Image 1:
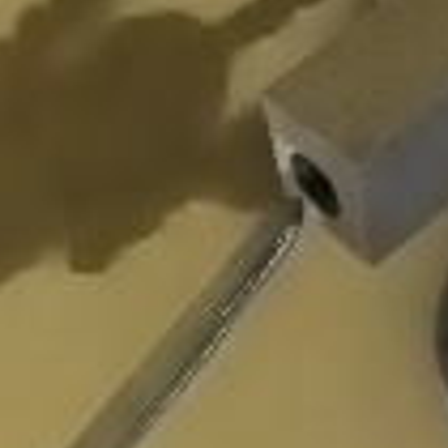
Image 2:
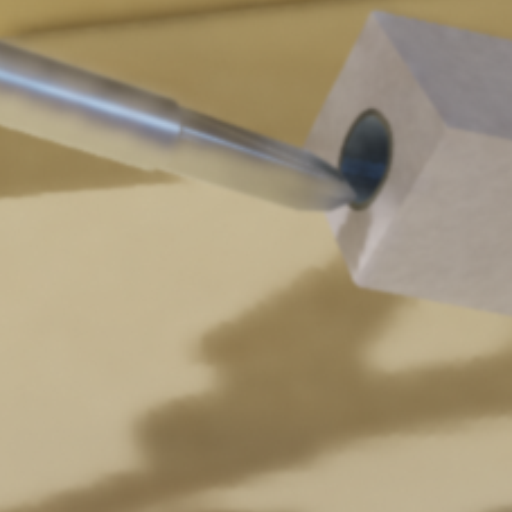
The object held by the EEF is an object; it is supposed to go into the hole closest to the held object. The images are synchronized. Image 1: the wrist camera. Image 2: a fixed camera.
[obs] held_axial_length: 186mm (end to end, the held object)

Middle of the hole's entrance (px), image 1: (315, 185)
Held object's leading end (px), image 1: (301, 199)
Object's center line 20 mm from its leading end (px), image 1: (217, 306)
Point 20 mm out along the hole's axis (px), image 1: (205, 268)
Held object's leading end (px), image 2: (352, 196)
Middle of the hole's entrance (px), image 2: (364, 159)
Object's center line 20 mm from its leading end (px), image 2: (176, 139)
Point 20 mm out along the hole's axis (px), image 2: (167, 119)
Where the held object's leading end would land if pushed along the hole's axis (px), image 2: (365, 198)
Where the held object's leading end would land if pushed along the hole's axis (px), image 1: (308, 194)

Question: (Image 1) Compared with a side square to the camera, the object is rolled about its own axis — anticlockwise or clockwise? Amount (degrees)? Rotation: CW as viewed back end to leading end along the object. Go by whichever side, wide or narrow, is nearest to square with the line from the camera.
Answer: Can't tell exactly from this view: somewhere between 6° clockwise and 41° anticlockwise. I'd look again from closer, or from another side.

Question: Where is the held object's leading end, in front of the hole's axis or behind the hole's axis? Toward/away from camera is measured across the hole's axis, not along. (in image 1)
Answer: Behind

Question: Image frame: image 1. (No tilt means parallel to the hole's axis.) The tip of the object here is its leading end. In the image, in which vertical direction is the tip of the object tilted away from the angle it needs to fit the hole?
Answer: Up

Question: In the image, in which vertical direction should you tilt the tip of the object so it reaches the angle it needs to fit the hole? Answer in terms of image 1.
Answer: Down

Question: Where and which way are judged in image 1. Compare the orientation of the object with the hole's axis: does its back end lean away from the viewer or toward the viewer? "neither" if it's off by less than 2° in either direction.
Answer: neither
